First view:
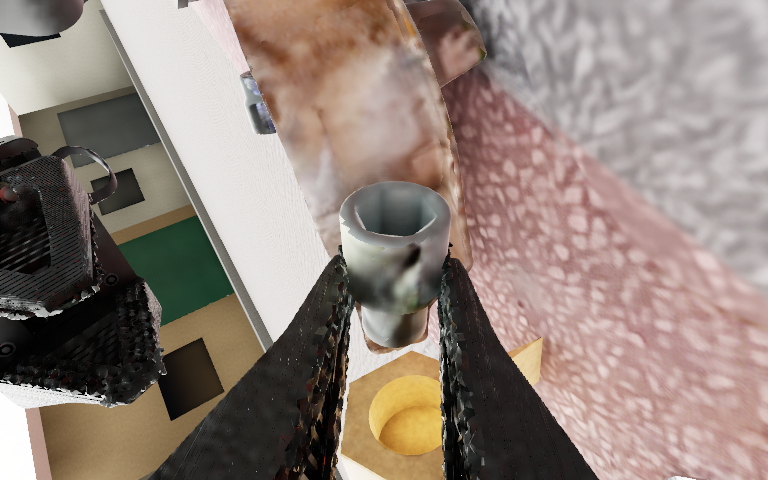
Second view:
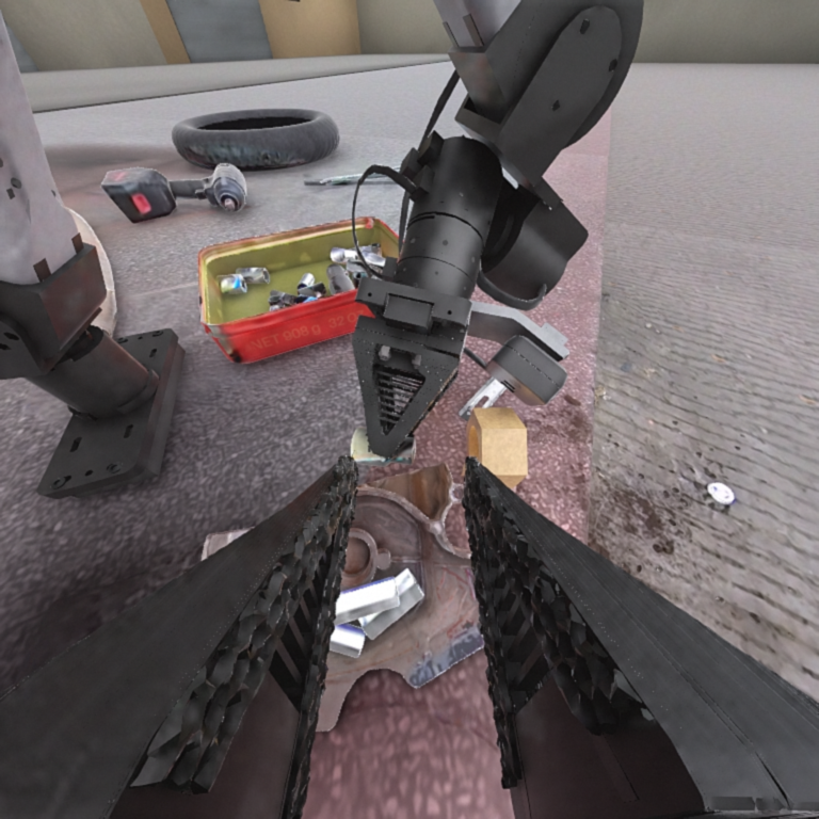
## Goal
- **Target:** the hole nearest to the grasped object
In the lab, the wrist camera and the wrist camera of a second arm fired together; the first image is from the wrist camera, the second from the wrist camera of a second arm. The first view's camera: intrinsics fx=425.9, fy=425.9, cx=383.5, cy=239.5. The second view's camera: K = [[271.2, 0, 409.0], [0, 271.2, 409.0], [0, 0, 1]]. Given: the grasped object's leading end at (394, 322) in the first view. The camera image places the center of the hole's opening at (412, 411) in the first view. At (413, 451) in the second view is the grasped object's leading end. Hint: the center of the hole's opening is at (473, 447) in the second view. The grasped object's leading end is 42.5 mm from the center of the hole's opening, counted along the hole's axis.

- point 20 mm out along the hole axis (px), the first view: (405, 375)
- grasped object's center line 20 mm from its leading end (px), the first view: (394, 276)
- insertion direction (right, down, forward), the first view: [0.16, 0.82, 0.56]
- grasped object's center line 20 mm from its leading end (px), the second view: (386, 448)
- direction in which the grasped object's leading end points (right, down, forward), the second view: [0.98, 0.09, -0.16]
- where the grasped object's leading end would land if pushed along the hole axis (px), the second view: (473, 451)
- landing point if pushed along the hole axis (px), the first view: (411, 406)
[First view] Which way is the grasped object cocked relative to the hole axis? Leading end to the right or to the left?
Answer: left
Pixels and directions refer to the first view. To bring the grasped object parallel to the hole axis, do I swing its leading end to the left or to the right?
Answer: right
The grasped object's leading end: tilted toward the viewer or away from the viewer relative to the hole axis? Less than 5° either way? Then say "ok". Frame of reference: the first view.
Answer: away
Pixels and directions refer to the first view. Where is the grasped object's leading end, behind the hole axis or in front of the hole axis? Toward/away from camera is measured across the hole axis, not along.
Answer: behind
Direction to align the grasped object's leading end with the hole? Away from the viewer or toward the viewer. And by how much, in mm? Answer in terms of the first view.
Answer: 2.3 mm toward
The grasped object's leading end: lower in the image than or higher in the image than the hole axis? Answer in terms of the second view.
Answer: lower
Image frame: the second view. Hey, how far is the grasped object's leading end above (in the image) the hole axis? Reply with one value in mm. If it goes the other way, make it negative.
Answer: -2.3
